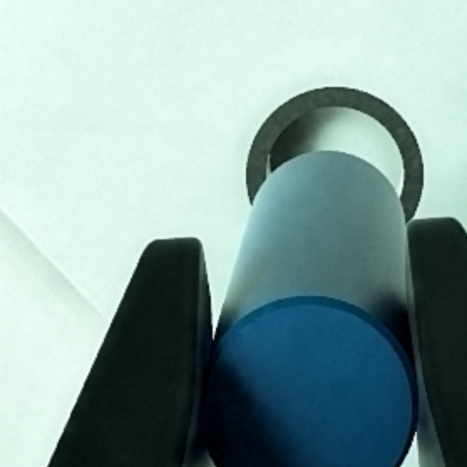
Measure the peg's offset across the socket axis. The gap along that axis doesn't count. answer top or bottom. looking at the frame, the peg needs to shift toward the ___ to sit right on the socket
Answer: bottom
